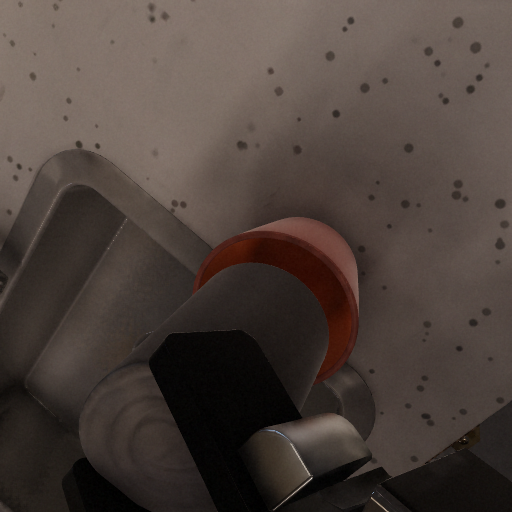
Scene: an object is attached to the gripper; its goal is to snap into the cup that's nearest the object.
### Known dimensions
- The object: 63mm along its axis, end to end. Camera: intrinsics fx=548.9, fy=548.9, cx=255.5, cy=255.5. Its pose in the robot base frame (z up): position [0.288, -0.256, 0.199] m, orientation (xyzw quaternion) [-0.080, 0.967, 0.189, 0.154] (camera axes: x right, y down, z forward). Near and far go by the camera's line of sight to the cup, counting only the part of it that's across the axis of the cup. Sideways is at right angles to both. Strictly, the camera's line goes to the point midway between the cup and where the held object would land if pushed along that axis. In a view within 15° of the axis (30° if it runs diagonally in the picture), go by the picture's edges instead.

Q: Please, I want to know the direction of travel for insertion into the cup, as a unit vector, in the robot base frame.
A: [0.00, 0.00, -1.00]
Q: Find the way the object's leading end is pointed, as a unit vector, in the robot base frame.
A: [-0.01, 0.00, -1.00]
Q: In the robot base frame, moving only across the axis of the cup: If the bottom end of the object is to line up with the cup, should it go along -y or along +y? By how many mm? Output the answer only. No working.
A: 3 mm +y
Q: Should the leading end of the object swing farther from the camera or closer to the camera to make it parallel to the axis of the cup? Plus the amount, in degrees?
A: 0 deg
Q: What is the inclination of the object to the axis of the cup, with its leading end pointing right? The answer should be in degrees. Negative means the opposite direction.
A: 0
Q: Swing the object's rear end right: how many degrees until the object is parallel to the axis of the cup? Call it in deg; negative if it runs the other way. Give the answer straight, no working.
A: 0
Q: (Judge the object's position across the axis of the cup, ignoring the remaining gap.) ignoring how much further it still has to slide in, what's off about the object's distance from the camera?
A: it's too close
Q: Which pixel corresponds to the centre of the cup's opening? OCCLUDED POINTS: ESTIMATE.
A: [271, 314]
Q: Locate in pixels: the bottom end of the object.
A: [261, 326]
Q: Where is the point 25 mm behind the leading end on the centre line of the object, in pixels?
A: [231, 368]
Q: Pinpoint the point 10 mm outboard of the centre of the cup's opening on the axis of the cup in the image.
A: [261, 328]
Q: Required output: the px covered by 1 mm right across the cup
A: 3.0
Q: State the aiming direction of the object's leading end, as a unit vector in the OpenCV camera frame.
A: [0.33, -0.34, 0.88]
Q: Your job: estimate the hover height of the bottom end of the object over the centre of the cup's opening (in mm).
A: 14
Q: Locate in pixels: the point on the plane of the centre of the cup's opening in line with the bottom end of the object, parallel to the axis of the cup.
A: [274, 307]
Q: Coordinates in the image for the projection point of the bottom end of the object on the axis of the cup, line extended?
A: [257, 334]
